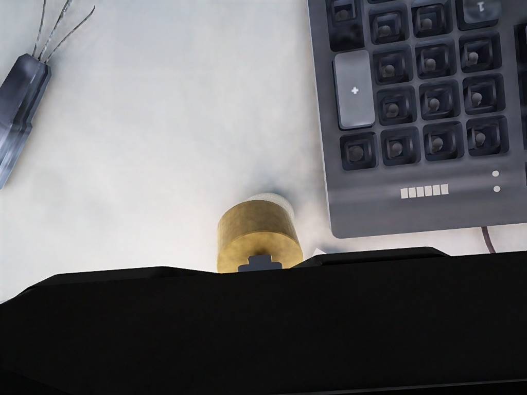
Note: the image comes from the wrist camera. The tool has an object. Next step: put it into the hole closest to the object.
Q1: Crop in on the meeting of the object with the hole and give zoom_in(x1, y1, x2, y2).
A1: zoom_in(230, 210, 330, 310)
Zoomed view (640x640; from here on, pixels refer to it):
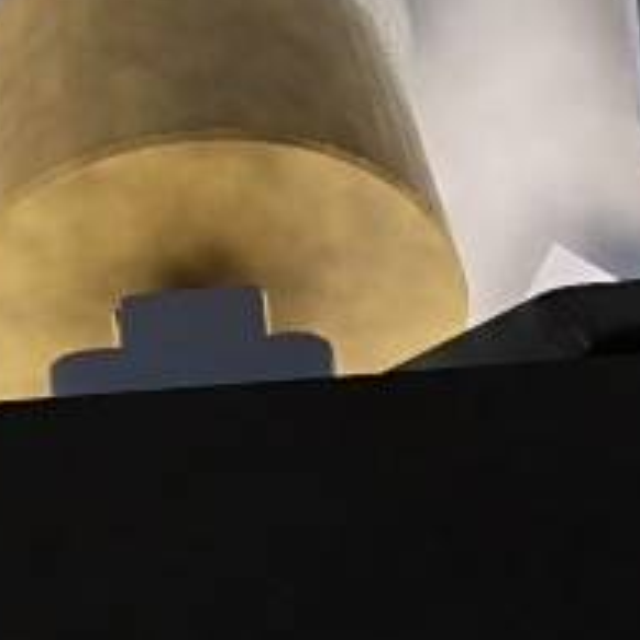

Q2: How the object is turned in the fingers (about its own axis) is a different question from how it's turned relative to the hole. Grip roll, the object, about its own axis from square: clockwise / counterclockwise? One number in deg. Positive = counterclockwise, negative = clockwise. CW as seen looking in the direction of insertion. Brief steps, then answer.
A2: Across its leading end, its midline runs from (125, 338) to (266, 325)
Square in the fingers, that would run from (125, 337) to (266, 326)
So it's rolled about 1° counterclockwise
Answer: 1

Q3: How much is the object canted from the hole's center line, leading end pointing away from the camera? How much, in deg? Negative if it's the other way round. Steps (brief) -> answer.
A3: If it were straight, the object would be seen about 46° from end-on
It's seen about 55° from end-on
Its tail end leans 55 - 46 = 9° farther from the camera, so its leading end points closer to the camera
Answer: -9

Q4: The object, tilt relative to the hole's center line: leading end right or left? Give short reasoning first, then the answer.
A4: Leading end at (196, 331)
10 mm back along its center line: (203, 476)
If it were straight, that would be at (216, 458)
The difference has a component of 15.8 px left
At about 17.63 px/mm, that's 15.8 / 17.63 = 0.9 mm
Its tail end leans asin(0.9 / 10) = 5° that way, so its leading end points right
Answer: right

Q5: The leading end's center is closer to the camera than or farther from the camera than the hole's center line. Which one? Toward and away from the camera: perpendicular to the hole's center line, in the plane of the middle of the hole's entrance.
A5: closer

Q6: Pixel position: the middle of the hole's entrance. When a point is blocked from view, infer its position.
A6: (195, 352)

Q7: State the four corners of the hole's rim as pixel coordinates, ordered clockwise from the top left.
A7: (109, 309), (265, 285), (277, 392), (128, 416)

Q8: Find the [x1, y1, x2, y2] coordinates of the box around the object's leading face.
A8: [117, 283, 270, 378]

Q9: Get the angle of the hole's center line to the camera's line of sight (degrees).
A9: 46

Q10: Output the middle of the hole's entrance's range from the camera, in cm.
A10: 12.7 cm

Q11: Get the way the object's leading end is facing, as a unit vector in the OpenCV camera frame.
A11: [-0.05, -0.68, 0.73]

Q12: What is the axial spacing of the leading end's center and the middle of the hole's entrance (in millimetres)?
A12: 1.7

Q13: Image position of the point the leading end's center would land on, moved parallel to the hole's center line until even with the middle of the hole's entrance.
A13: (192, 312)

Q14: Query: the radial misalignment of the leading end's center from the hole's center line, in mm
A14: 3.5
